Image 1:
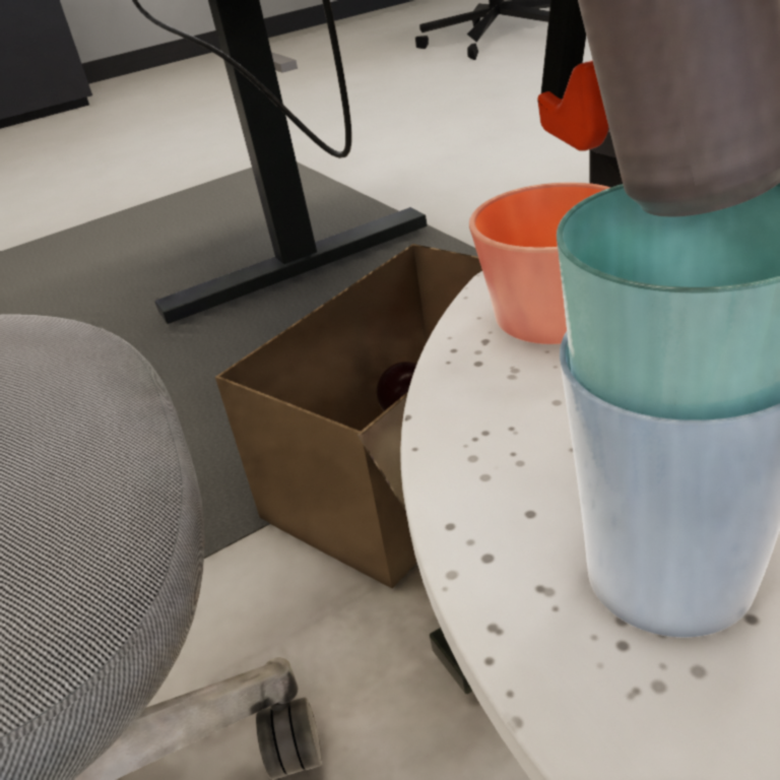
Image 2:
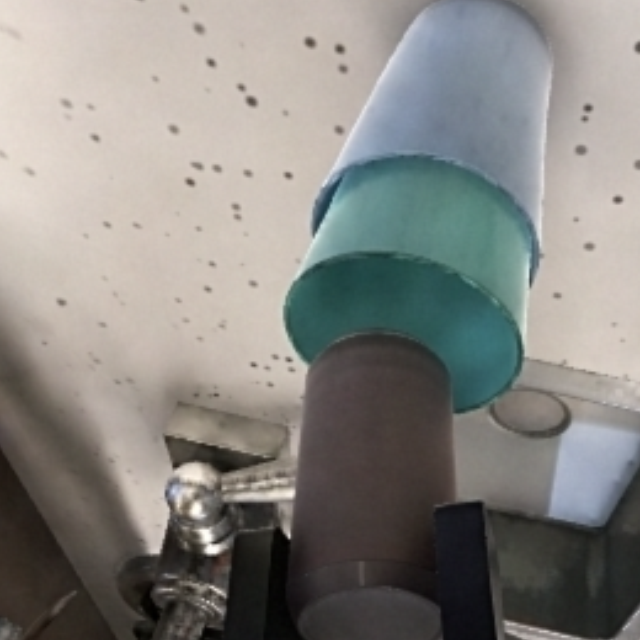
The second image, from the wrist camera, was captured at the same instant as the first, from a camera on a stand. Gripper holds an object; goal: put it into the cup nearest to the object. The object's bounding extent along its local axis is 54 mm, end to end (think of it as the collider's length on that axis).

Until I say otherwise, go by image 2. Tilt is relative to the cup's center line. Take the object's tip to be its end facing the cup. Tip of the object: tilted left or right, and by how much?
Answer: Left by 11°
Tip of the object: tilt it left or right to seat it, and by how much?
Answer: Right by 11°
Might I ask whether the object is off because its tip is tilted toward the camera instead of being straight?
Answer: No
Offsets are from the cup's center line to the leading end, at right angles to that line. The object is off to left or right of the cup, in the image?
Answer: Left
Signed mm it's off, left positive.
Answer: 2.6 mm
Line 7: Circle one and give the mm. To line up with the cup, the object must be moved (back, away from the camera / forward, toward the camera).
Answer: Forward, toward the camera, 1.2 mm
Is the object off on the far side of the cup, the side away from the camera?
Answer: Yes
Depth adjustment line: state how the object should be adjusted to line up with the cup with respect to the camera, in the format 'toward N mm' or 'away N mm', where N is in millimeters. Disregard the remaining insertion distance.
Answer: toward 1.2 mm
